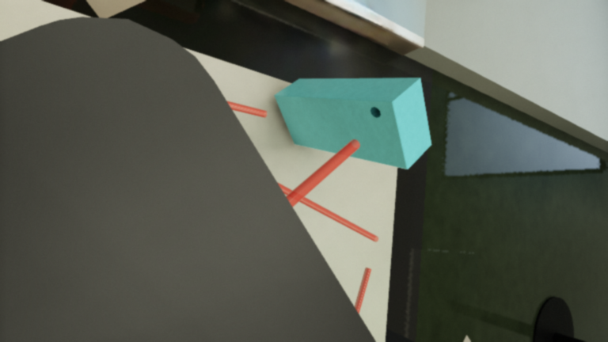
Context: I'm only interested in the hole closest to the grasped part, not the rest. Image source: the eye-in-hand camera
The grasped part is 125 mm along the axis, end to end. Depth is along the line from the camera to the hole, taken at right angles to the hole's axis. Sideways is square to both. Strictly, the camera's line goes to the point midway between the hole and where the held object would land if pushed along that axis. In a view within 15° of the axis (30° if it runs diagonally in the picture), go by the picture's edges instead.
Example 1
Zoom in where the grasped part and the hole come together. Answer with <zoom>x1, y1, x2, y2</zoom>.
<zoom>320, 70, 450, 200</zoom>
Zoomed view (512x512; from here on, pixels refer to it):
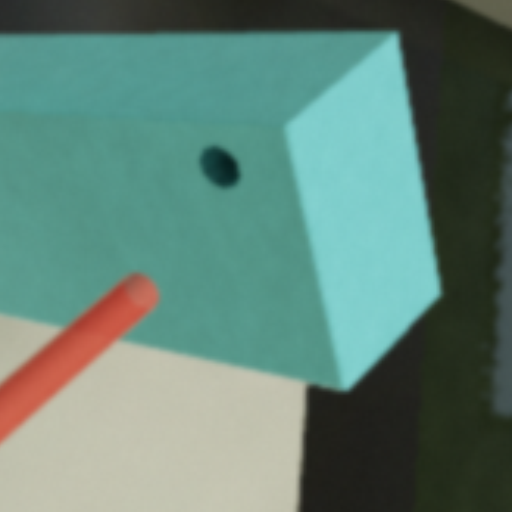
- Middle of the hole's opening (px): [219, 167]
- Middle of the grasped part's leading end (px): [141, 290]
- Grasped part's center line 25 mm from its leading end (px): [23, 392]
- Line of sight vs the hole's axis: 48 degrees
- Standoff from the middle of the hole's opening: 27 mm
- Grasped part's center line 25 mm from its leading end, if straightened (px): [16, 399]
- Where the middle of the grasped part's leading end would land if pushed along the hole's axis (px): [259, 188]
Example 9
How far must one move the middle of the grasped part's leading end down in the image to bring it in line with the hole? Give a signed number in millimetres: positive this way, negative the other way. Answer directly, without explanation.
-6
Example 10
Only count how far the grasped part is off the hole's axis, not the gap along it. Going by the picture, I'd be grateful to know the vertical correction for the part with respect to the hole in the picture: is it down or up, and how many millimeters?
Up, 6 mm
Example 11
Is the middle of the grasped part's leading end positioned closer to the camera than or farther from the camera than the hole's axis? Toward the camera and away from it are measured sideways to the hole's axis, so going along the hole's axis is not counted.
Closer
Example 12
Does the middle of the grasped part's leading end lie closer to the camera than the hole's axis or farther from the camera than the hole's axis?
Closer
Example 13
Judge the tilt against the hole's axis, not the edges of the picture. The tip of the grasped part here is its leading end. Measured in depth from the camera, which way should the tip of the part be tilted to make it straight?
Toward the camera
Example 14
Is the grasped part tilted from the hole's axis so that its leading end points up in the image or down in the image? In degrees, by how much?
0 degrees
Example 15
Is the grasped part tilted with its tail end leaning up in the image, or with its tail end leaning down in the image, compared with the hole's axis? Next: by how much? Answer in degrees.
0 degrees
